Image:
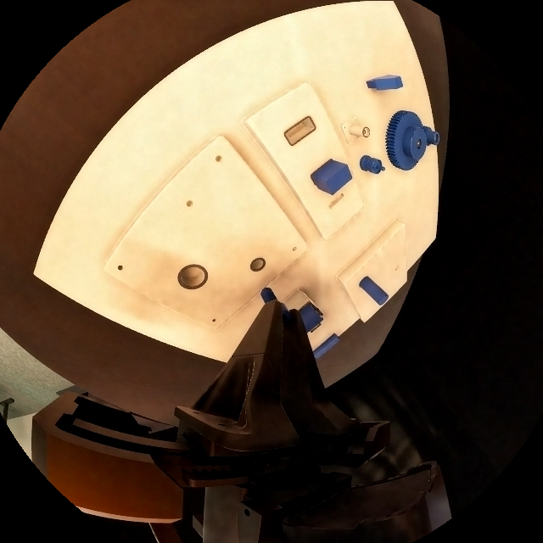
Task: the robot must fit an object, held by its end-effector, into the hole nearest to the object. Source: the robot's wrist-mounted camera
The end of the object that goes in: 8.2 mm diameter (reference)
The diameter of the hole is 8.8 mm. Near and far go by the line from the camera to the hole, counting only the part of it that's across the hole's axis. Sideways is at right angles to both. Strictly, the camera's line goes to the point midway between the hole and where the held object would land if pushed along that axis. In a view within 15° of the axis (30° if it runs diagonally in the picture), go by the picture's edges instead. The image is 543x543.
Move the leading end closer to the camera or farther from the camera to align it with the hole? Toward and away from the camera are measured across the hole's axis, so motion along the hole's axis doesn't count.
closer

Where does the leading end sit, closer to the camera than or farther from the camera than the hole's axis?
farther

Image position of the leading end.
(266, 292)

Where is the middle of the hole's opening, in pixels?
(257, 264)

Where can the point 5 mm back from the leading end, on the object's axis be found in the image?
(268, 296)

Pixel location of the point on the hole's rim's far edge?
(260, 268)

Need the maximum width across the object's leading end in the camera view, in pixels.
12 px

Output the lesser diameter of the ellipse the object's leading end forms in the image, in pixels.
9 px

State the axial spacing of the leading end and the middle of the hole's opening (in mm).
25.9 mm

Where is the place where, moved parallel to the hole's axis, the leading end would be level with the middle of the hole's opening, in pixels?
(252, 270)

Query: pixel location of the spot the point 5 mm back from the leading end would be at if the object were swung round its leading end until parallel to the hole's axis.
(269, 297)

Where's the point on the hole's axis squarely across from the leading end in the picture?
(272, 286)
